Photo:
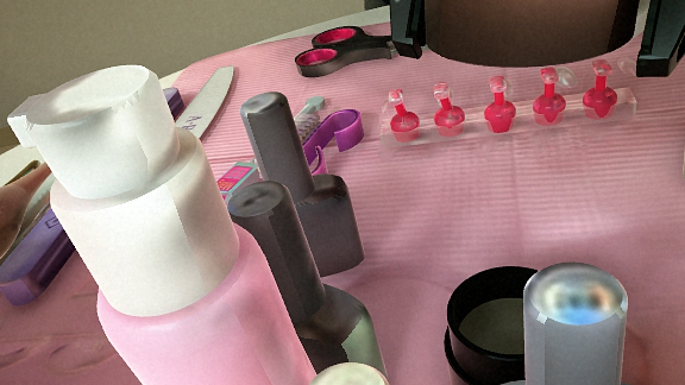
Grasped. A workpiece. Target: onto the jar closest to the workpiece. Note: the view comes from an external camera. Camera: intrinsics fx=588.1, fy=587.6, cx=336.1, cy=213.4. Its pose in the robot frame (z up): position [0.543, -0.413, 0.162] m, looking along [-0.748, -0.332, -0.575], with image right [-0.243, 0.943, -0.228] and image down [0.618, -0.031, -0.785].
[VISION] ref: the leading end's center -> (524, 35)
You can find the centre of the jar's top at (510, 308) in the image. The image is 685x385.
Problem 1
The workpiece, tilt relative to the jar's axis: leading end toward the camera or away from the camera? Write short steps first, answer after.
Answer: If it were straight, the workpiece would be seen about 68° from end-on
It's seen about 73° from end-on
Its upper end leans 73 - 68 = 5° away from the camera, so its leading end points toward the camera
Final answer: Toward
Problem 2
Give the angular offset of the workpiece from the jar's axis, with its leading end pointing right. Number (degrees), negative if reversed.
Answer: -5
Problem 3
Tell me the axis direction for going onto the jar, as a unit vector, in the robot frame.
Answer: [0.00, 0.00, -1.00]
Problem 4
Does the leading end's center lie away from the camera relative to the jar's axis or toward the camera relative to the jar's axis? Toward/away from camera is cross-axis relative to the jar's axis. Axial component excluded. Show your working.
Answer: Leading end at (524, 35), jar at (510, 308)
Gap along the axis ≈ 71.5 mm
Pushed straight on, it lands at (536, 301)
Its miss has a component of 6.8 px away from the camera
Scale that way ≈ 2.85 px/mm
Offset = 6.8 / 2.85 = 2.4 mm
Final answer: Away
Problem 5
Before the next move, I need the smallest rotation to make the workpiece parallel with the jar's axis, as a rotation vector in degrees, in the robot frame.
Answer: [5, 5, 0]
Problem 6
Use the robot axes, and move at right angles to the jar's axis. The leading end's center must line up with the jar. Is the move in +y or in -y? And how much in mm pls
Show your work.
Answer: Move right ≈ -6.7 mm, along [-0.05, 1.00, 0.00]
Move away from the camera ≈ -2.4 mm, along [-1.00, -0.05, 0.00]
y: -6.7 × 1.0 + -2.4 × -0.05 = -6.6 mm
Final answer: 6.6 mm -y
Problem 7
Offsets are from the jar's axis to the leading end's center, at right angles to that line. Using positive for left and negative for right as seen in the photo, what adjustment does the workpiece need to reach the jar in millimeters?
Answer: +6.7 mm
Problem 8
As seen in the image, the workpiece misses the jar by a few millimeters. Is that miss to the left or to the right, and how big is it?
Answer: To the right, 6.7 mm
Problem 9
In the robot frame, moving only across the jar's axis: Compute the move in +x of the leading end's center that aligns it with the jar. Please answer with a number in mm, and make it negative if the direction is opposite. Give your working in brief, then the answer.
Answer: Move right ≈ -6.7 mm, along [-0.05, 1.00, 0.00]
Move away from the camera ≈ -2.4 mm, along [-1.00, -0.05, 0.00]
x: -6.7 × -0.05 + -2.4 × -1.0 = 2.7 mm
Final answer: 2.7
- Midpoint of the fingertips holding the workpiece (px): (513, 67)
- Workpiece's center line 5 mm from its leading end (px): (526, 7)
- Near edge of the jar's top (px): (512, 360)
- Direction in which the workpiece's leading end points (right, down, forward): [0.12, 0.84, 0.53]
